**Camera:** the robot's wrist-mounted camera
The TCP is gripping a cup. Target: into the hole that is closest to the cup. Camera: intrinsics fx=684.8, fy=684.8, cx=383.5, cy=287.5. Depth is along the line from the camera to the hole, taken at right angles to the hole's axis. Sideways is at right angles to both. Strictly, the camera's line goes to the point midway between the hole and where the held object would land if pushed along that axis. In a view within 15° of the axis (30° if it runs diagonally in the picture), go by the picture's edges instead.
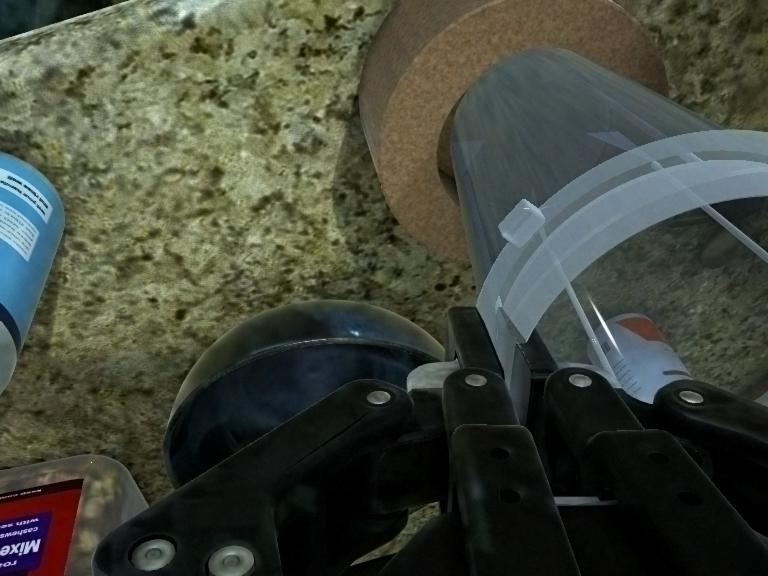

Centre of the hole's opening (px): (524, 146)
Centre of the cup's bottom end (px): (533, 133)
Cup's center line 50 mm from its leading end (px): (568, 181)
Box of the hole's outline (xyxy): [436, 57, 611, 222]
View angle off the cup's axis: 25°
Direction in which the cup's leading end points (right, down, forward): [-0.07, -0.54, 0.84]
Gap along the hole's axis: 10 mm
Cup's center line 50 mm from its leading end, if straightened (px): (578, 193)
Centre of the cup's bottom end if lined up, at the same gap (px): (532, 157)
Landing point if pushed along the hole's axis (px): (525, 123)
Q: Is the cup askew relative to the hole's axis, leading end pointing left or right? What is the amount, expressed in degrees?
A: Right, 1°
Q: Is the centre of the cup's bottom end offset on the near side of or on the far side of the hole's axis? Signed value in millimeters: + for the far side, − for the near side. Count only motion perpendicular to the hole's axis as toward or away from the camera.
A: -9
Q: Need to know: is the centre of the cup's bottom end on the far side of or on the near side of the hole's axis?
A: Near side
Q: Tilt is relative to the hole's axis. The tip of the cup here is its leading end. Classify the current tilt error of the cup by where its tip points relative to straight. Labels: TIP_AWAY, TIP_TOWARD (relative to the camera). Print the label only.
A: TIP_AWAY
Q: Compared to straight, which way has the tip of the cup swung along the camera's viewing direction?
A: Away from the camera
